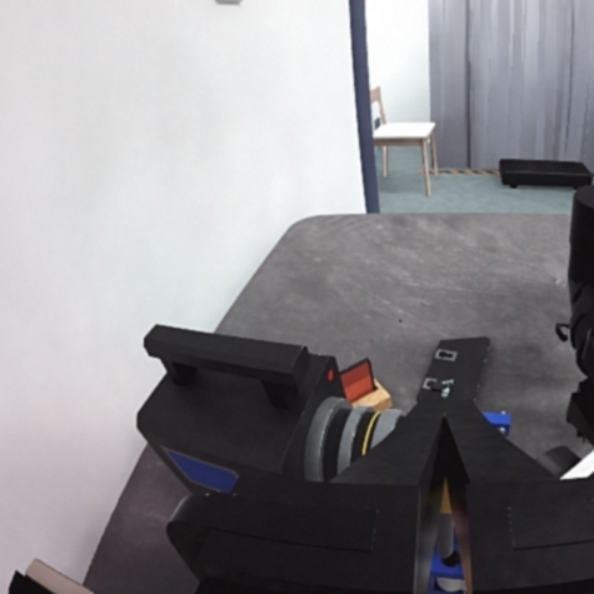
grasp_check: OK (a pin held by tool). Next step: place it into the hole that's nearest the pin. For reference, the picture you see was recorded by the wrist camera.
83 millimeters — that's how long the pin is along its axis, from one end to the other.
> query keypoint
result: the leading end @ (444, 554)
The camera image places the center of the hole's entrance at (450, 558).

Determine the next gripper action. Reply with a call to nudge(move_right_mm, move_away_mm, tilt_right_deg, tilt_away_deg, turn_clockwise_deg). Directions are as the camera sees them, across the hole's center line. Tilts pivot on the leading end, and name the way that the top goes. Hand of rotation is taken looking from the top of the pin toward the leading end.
nudge(2.6, 1.7, -1, -6, 0)
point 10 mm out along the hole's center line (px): (450, 552)
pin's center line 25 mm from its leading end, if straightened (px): (443, 535)
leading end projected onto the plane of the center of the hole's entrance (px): (445, 561)
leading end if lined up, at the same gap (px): (450, 550)
